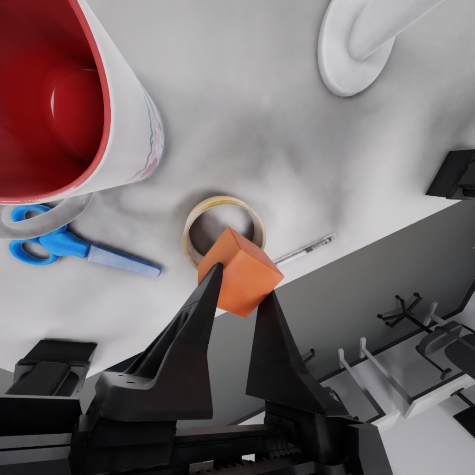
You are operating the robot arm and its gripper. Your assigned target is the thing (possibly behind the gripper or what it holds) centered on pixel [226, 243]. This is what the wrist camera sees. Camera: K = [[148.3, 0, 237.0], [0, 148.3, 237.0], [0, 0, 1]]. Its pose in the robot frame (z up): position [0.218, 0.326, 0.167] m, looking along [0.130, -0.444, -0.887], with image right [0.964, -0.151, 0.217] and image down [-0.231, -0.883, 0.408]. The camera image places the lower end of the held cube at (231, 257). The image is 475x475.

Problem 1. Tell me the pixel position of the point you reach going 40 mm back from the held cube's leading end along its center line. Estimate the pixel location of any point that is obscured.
(241, 282)

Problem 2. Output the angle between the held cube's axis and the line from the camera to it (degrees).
34°

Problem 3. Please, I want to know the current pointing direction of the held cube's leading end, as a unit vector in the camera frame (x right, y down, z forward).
[-0.24, -0.40, 0.88]

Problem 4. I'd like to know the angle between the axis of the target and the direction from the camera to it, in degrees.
28°

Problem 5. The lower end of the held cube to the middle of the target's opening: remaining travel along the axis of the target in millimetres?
3 mm

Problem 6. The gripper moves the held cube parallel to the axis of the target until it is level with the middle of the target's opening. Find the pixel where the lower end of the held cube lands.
(231, 255)

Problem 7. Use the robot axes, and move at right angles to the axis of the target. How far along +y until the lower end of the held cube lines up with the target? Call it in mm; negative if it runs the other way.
16

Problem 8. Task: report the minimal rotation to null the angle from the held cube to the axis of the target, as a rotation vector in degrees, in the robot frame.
[0, -1, 0]

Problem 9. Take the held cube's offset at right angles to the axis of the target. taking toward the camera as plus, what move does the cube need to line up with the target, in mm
+16 mm

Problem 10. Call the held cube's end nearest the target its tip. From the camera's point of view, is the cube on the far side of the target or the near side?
The far side

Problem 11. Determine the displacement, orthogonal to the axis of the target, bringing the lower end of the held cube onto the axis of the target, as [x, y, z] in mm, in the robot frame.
[-1.6, 16.0, 0.0]
